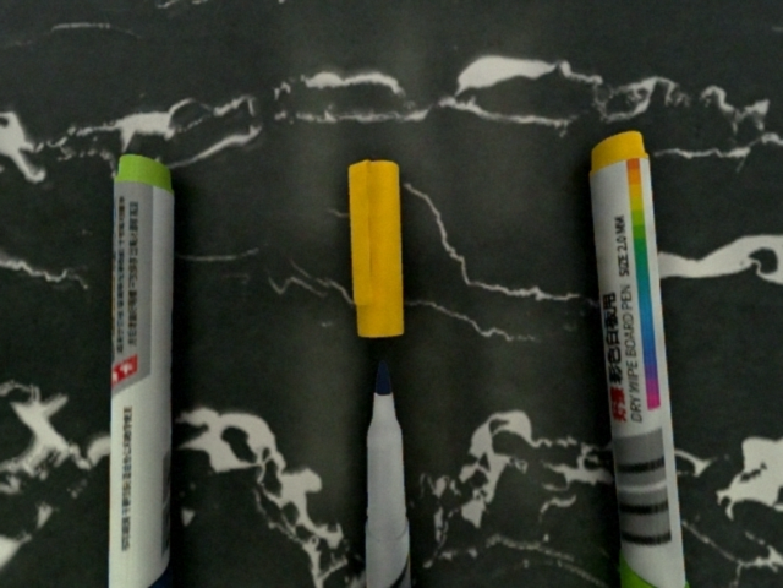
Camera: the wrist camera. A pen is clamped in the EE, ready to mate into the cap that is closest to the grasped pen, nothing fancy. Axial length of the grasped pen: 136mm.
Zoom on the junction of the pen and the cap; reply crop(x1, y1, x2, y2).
crop(240, 260, 470, 490)
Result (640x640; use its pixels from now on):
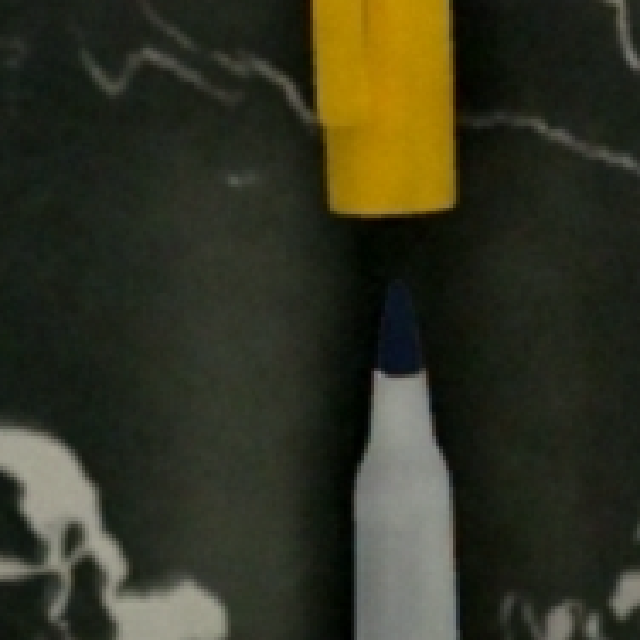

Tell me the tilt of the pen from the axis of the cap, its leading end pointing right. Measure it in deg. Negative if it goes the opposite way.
1

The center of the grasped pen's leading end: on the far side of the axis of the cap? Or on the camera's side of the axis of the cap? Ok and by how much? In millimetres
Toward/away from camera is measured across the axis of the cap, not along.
Hard to tell from this view: somewhere between 7.0 mm to the camera's side and 4.0 mm to the far side. I'd look again from closer, or from another side.

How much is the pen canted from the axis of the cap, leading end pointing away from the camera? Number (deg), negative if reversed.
1

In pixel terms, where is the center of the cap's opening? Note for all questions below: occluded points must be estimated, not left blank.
(392, 206)

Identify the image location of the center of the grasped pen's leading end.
(397, 281)

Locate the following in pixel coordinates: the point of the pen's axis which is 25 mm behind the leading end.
(405, 583)

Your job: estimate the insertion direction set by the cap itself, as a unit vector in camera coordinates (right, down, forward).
[-0.04, -1.00, 0.04]

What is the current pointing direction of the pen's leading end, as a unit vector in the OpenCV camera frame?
[-0.03, -1.00, 0.05]

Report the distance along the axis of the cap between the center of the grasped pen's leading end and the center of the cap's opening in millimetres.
6.4 mm

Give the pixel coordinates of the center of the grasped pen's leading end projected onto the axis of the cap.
(395, 280)

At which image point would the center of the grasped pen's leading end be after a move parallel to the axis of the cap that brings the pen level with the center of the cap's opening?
(394, 206)

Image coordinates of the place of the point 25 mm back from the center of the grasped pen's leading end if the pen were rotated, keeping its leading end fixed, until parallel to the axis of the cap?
(409, 580)
